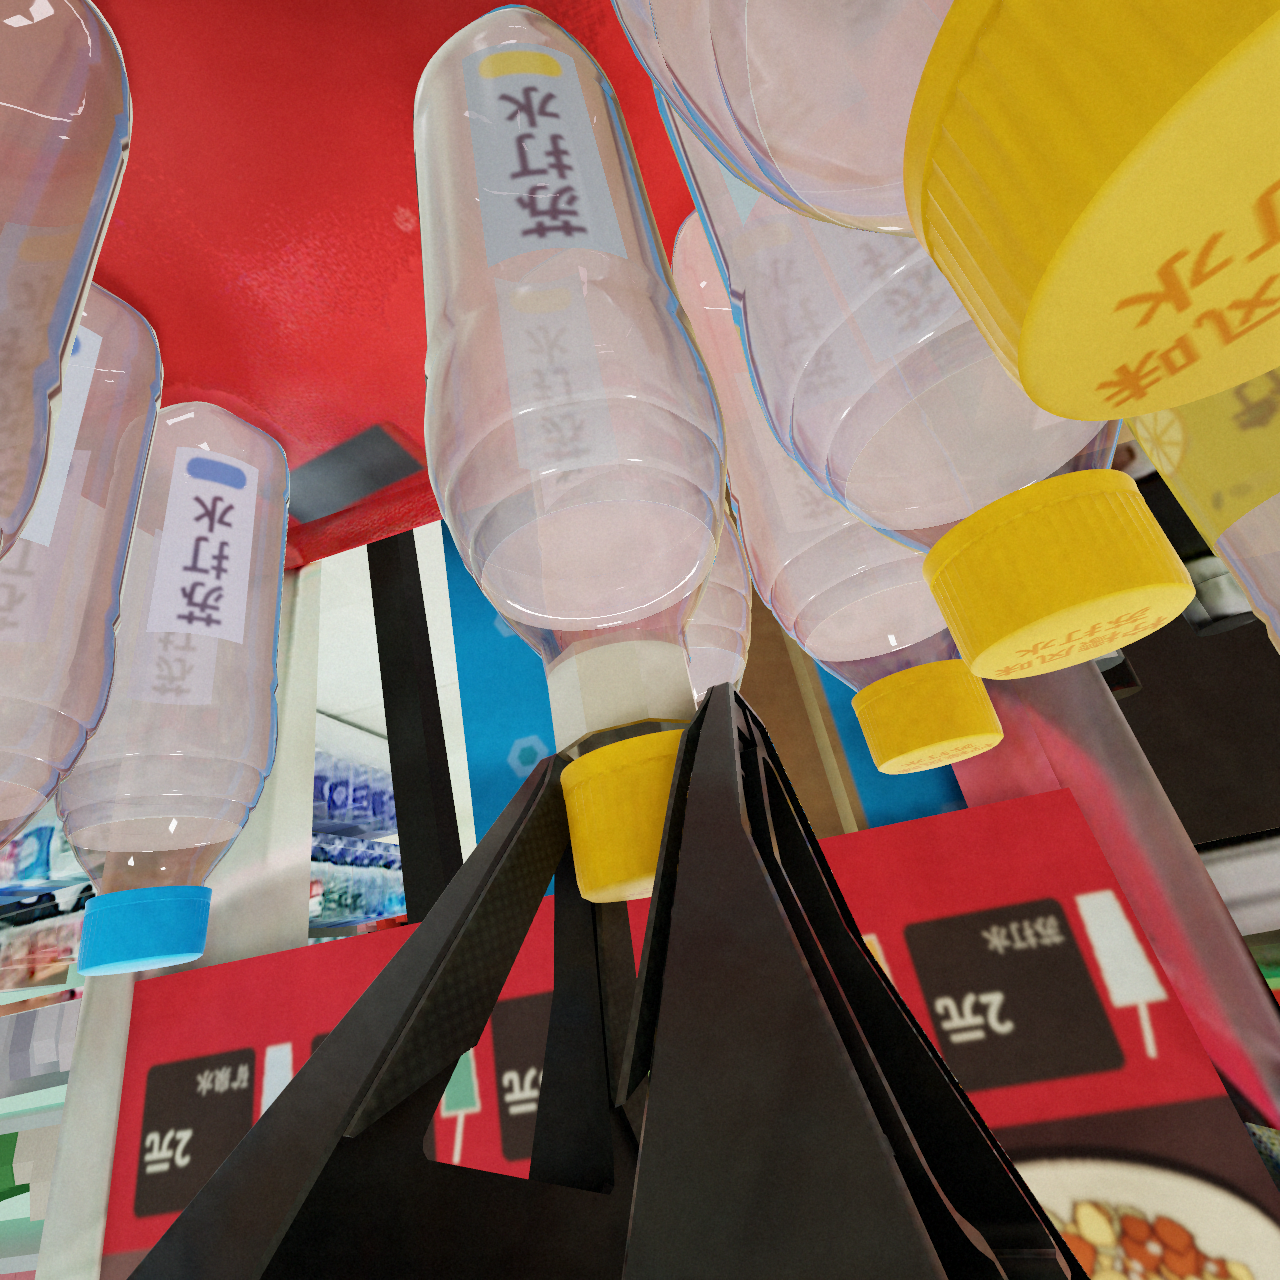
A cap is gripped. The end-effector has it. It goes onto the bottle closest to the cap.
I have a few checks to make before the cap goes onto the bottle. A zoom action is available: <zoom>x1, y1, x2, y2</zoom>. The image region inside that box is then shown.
<zoom>550, 590, 870, 910</zoom>
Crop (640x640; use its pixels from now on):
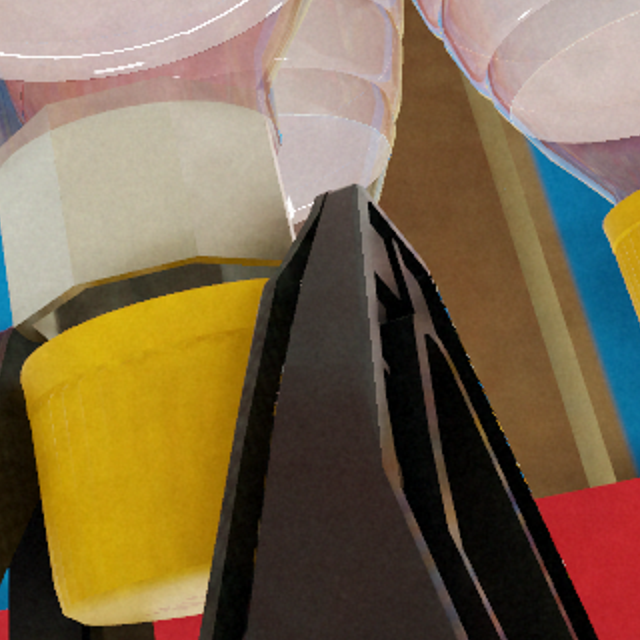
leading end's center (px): (211,345)
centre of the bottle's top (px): (166,309)
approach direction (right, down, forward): [-0.18, -0.89, 0.43]
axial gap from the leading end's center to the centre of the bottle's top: 4.4 mm
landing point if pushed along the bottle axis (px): (201,294)
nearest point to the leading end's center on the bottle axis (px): (175,360)
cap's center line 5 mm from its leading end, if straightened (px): (223,405)

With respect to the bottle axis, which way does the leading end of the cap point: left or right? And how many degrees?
0 degrees

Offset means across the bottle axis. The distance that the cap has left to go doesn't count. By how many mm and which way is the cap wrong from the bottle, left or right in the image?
3.2 mm right

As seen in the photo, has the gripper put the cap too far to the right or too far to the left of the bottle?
It has put it too far to the right.

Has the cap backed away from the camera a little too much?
No

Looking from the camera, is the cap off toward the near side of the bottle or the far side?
Near side
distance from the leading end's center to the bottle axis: 4.1 mm
